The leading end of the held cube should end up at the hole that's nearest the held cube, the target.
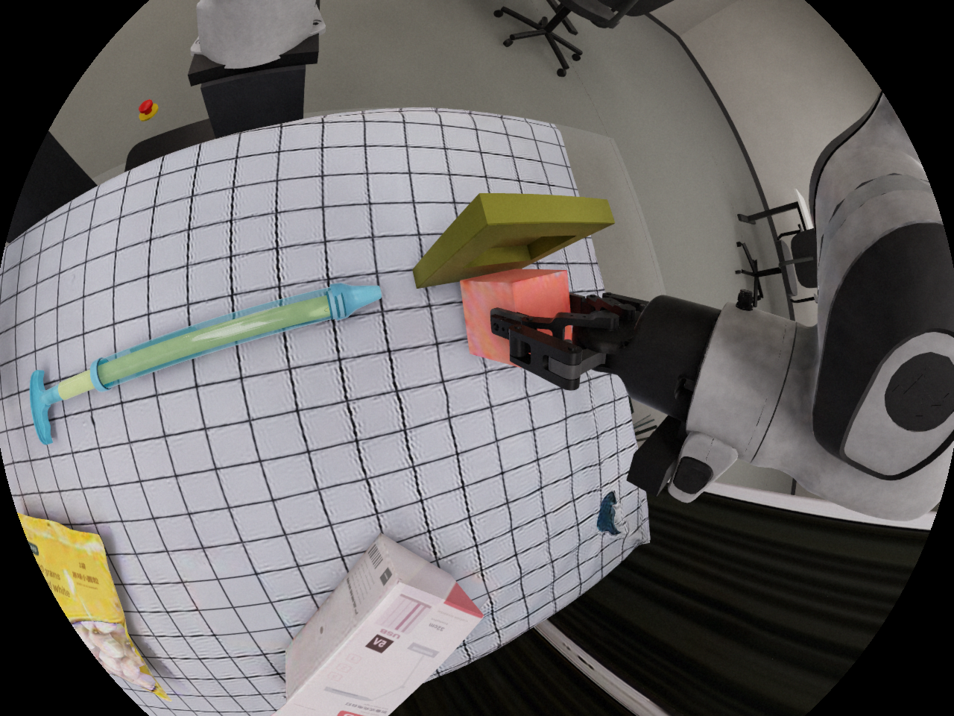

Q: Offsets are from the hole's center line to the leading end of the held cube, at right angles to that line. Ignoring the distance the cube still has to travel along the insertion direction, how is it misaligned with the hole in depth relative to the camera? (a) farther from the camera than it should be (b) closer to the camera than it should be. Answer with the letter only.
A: a
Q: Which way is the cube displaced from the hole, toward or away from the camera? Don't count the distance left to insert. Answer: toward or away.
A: away
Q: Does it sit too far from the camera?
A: Yes.
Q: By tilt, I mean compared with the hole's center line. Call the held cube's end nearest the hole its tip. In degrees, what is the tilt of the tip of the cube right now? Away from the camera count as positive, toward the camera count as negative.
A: -16°
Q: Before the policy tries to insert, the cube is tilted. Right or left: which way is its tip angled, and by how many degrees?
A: Right, 8 degrees
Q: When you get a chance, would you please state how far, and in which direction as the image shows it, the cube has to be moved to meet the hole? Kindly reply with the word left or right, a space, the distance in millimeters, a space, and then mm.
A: right 8.9 mm
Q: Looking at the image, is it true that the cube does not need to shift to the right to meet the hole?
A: No
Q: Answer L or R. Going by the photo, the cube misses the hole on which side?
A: L
